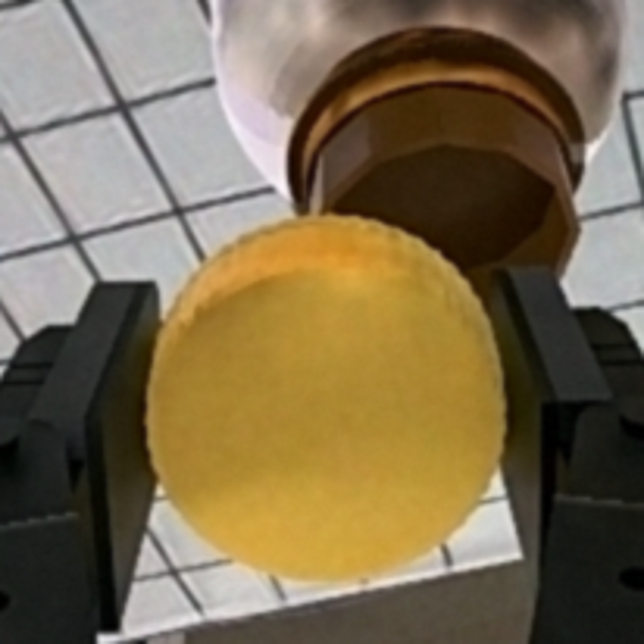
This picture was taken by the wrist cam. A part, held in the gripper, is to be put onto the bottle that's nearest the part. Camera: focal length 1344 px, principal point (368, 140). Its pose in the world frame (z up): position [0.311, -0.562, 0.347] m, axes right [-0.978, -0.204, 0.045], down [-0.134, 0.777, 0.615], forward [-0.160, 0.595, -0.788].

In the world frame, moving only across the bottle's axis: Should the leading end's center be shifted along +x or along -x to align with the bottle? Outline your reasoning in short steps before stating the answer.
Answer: Move right ≈ 15.7 mm, along [-0.96, -0.27, 0.00]
Move farther from the camera ≈ -1.4 mm, along [-0.27, 0.96, 0.00]
x: 15.7 × -0.96 + -1.4 × -0.27 = -14.7 mm
So: -x
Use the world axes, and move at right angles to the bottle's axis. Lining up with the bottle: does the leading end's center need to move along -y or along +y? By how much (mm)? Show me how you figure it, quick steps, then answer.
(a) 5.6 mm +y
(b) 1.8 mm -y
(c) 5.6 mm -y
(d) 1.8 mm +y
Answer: Move right ≈ 15.7 mm, along [-0.96, -0.27, 0.00]
Move farther from the camera ≈ -1.4 mm, along [-0.27, 0.96, 0.00]
y: 15.7 × -0.27 + -1.4 × 0.96 = -5.6 mm
So: c
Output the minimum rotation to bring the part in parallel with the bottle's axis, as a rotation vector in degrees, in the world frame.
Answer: [-22, -5, 0]
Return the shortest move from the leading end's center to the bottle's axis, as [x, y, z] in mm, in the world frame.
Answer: [-14.8, -5.5, 0.0]
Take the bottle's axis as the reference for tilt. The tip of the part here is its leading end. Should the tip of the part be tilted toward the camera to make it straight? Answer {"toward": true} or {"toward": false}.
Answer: {"toward": true}
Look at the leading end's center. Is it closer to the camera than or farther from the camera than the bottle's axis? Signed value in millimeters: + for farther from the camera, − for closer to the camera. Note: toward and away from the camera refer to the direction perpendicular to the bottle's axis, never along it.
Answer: +1.4
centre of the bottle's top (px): (446, 241)
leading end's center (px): (326, 375)
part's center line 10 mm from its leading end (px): (326, 416)
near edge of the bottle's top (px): (441, 135)
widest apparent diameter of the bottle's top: 270 px
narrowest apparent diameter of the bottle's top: 197 px
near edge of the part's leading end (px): (309, 213)
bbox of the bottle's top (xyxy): [313, 136, 580, 333]
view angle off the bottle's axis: 43°
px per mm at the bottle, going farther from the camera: 5.9
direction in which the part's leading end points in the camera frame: [-0.03, -0.27, 0.96]
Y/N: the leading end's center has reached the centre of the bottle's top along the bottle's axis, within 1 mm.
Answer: no
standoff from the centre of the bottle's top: 19.7 mm
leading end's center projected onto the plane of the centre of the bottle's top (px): (323, 259)
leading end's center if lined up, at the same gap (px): (461, 356)
